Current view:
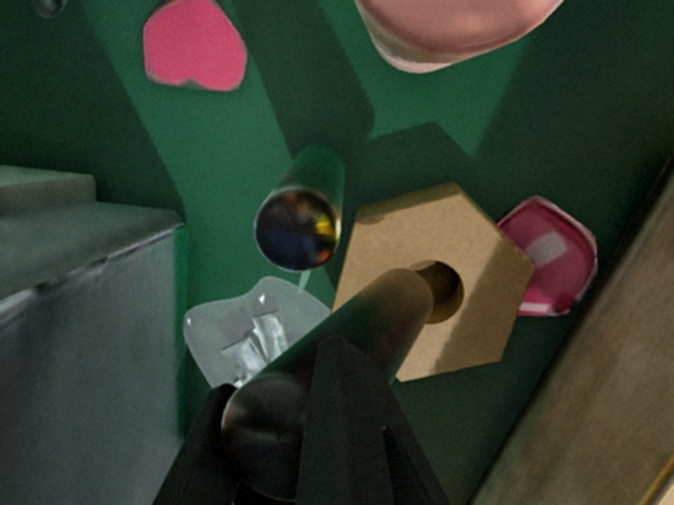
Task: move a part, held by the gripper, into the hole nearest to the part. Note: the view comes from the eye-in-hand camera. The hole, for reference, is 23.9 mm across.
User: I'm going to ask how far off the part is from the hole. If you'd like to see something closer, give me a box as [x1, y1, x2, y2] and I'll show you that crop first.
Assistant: [280, 150, 620, 490]
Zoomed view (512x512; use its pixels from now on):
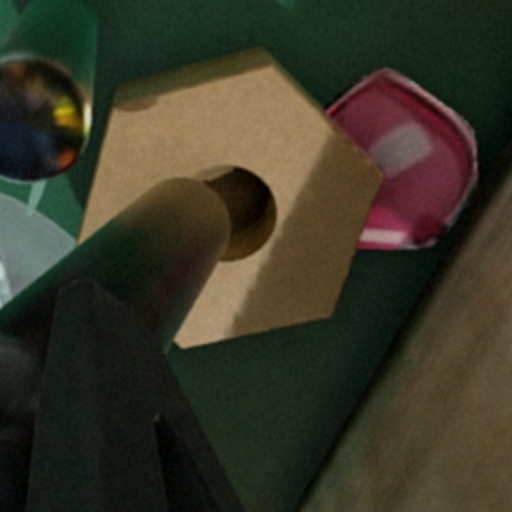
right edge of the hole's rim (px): (277, 210)
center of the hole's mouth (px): (224, 214)

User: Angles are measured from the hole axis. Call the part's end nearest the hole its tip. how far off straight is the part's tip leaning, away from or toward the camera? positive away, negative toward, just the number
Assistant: +9°

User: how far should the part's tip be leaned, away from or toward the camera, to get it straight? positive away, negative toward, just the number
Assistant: -9°
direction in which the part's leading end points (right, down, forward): [0.29, -0.14, 0.95]

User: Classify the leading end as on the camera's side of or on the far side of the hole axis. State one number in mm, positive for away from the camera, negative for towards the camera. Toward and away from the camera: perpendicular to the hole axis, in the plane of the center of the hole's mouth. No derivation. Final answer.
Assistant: -8

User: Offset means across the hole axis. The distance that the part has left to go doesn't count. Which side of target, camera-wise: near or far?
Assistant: Near.
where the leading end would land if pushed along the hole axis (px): (181, 183)
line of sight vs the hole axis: 20°
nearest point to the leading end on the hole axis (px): (231, 260)
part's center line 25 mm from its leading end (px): (155, 255)
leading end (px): (182, 224)

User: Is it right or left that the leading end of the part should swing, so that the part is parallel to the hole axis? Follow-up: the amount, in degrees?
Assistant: 10° left

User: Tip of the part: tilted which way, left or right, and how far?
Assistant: 10° to the right
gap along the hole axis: 27 mm
